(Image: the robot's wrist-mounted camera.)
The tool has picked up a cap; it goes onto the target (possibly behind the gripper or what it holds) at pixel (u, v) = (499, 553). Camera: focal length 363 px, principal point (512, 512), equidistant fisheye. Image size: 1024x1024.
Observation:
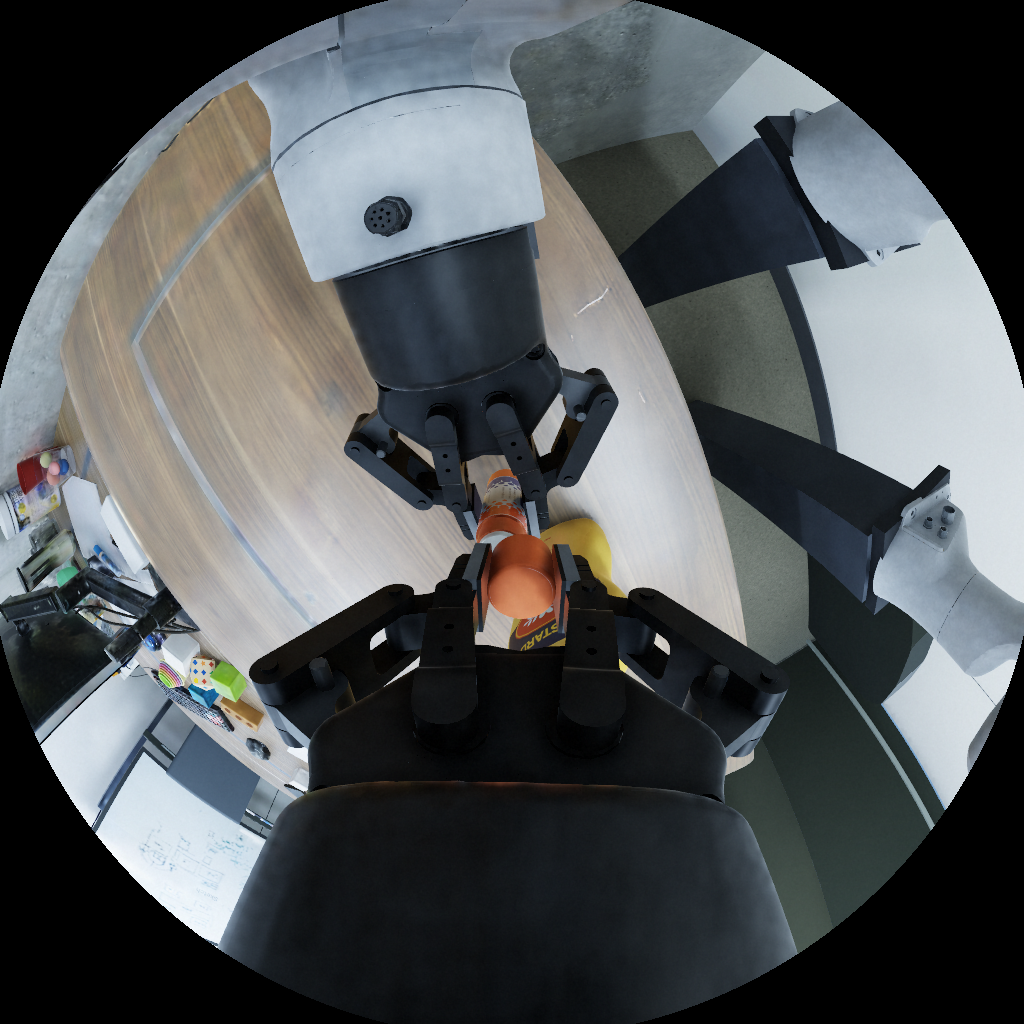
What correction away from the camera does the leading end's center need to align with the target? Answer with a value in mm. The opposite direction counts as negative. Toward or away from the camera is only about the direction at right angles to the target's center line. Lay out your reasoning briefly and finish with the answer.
Leading end at (521, 561), target at (499, 553)
Gap along the axis ≈ 15.6 mm
Pushed straight on, it lands at (521, 544)
Its miss has a component of 11.1 px closer to the camera
Scale that way ≈ 1.78 px/mm
Offset = 11.1 / 1.78 = 6.2 mm
Answer: +6.2
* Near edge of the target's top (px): (500, 533)
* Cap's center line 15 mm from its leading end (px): (521, 580)
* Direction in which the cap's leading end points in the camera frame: [0.03, -0.41, 0.91]
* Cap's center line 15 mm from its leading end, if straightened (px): (521, 580)
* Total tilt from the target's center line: 0°
